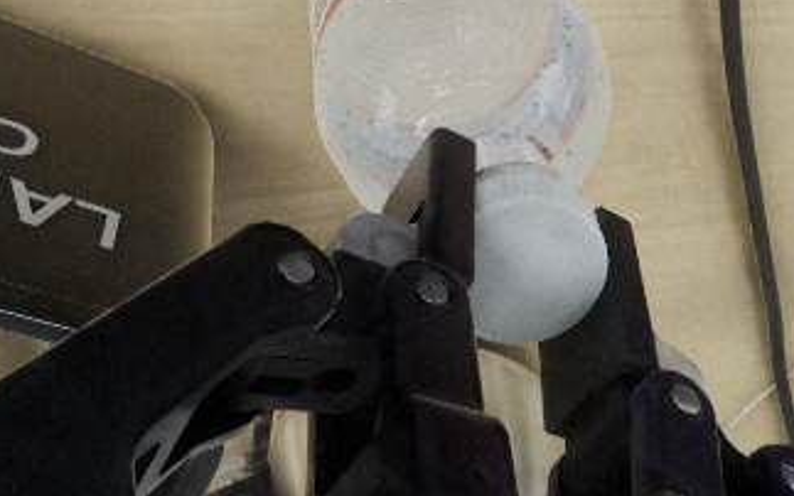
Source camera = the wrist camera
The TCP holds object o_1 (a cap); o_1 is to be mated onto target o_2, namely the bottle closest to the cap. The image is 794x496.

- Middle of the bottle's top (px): x=502, y=213
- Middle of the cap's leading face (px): x=512, y=239
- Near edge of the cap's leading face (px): x=486, y=166
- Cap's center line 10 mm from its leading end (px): x=522, y=268
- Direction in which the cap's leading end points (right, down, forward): [-0.09, -0.47, 0.88]
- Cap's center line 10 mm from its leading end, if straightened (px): x=524, y=274
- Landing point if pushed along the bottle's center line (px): x=500, y=205

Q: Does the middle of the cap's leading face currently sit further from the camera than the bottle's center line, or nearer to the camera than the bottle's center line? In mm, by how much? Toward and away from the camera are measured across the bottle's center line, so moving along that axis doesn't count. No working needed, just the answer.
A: Nearer, 1.7 mm

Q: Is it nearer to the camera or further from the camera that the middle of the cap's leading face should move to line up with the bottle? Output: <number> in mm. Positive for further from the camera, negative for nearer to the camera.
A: 1.7

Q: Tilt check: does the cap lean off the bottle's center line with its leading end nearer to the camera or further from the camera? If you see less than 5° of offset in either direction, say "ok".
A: Further
